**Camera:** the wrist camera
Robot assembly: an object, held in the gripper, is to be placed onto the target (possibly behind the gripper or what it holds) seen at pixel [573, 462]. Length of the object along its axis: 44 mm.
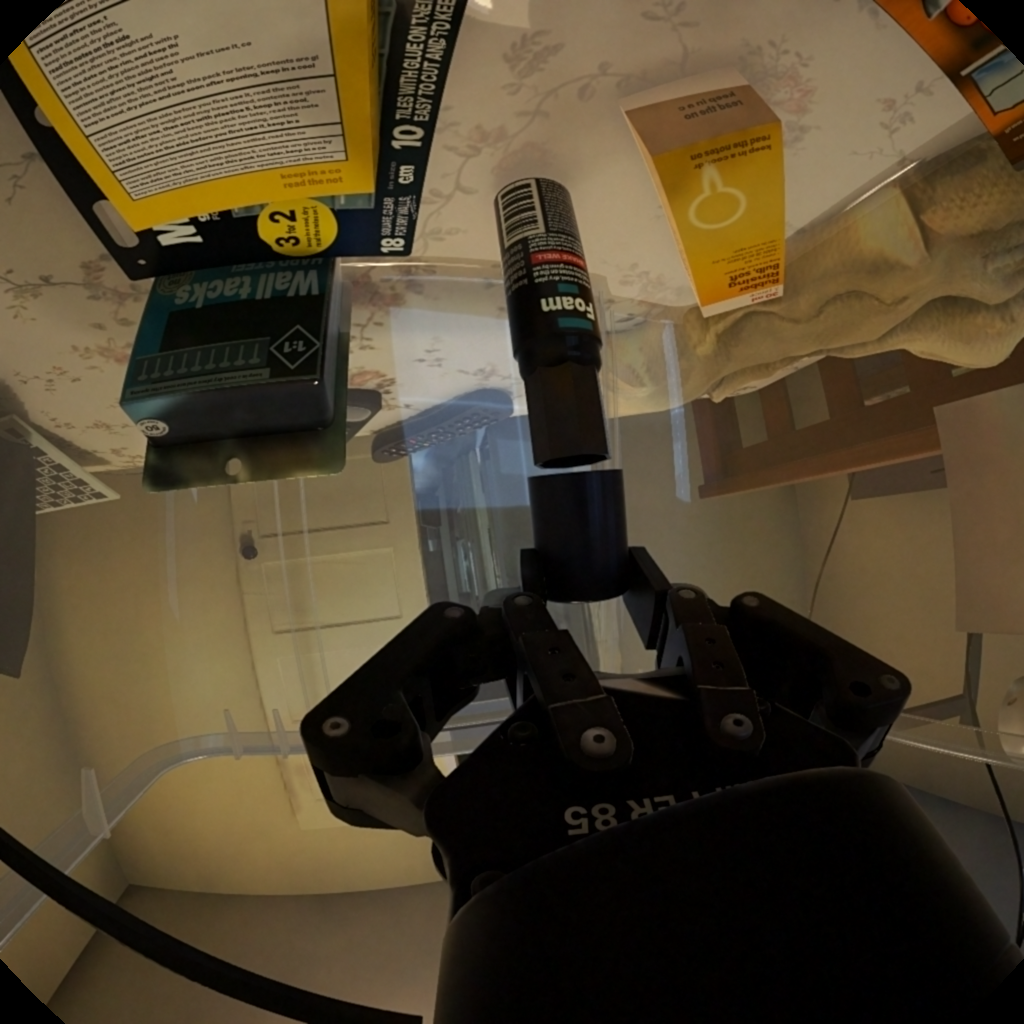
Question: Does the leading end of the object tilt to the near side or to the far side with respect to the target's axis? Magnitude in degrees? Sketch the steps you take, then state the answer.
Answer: If it were straight, the object would be seen about 82° from end-on
It's seen about 89° from end-on
Its back end leans 89 - 82 = 7° to the far side, so its leading end points to the near side
Answer: 7° to the near side

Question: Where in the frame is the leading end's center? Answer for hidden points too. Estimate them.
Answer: (574, 473)

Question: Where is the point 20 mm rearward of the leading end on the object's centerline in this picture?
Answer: (579, 528)

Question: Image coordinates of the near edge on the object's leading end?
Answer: (574, 471)

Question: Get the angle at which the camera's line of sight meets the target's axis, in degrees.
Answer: 81

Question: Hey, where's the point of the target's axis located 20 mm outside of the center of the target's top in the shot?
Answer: (580, 516)

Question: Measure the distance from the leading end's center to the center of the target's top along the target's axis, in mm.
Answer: 4.2

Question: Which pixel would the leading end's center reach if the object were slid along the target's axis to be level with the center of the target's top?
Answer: (573, 461)
